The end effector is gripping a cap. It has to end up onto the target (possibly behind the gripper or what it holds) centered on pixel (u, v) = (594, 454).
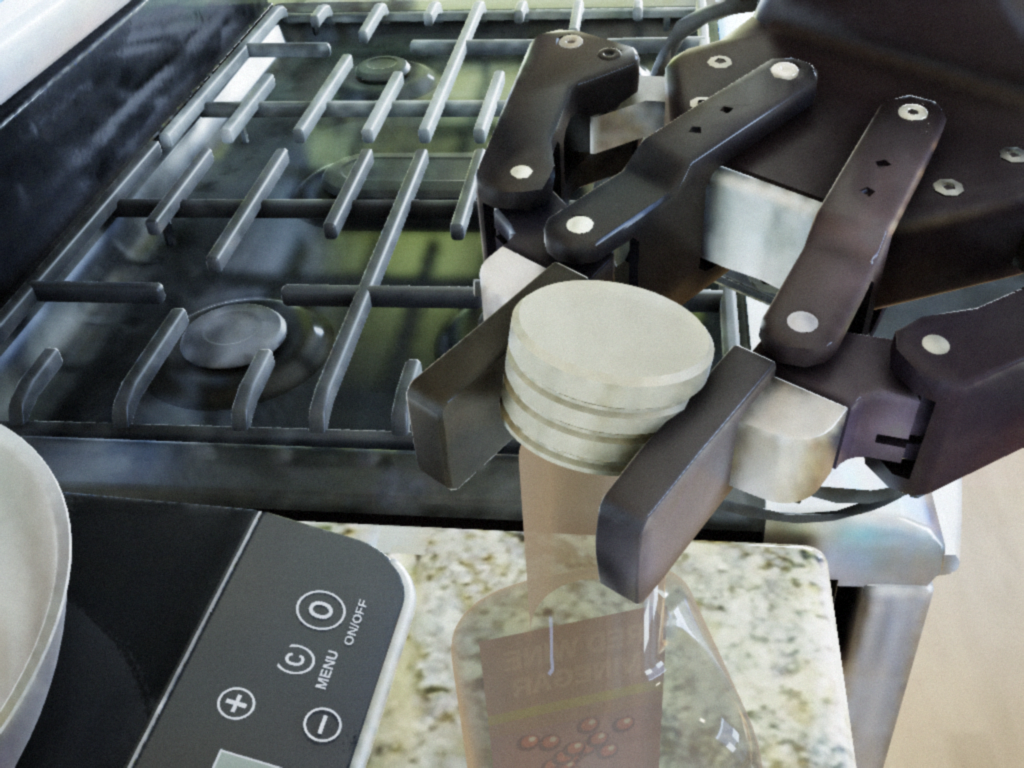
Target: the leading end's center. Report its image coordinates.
(595, 417)
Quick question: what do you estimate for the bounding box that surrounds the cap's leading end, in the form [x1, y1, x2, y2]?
[499, 365, 691, 477]
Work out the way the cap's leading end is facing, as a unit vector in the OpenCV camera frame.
[-0.12, 0.84, 0.53]
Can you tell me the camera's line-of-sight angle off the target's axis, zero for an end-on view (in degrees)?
48.3 deg
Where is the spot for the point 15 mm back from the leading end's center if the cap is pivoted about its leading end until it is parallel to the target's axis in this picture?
(594, 340)
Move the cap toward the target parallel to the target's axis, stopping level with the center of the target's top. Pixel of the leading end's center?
(595, 451)
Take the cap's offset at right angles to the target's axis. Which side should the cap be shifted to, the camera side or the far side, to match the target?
The camera side, 1 mm.
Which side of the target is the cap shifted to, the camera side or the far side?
The far side, 1 mm.
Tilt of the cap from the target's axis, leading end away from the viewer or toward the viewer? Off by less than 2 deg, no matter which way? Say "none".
Toward
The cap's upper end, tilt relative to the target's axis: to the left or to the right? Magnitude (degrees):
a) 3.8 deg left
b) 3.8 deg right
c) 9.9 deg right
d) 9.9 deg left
c
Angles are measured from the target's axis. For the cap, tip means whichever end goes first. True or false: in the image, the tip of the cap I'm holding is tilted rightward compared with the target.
False
